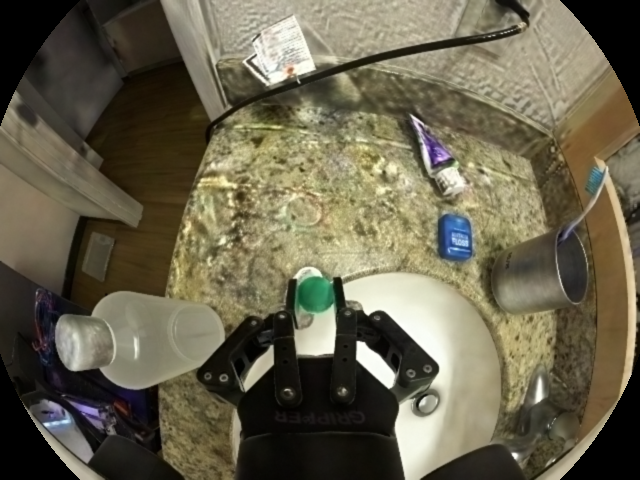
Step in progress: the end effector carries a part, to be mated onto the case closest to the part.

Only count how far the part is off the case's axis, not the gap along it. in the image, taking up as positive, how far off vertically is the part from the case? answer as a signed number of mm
-15 mm

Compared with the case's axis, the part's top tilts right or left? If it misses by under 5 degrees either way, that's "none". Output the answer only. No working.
none

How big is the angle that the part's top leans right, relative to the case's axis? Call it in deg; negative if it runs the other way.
-1

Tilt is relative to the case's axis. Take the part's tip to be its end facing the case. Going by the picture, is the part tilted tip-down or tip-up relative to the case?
tip-down

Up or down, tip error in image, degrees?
Down 8°

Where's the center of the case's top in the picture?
[309, 280]

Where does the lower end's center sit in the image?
[315, 295]

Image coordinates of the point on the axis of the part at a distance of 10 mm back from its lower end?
[315, 293]

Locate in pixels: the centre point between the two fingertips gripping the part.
[315, 286]

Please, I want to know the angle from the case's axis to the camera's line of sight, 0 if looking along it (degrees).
7

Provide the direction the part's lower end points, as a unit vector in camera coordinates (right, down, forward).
[-0.01, 0.43, 0.90]

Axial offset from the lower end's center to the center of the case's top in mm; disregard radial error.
Unclear when looking along the axis: about 13 to 36 mm. A side view would settle it.

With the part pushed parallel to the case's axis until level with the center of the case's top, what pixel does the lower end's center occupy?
[315, 297]
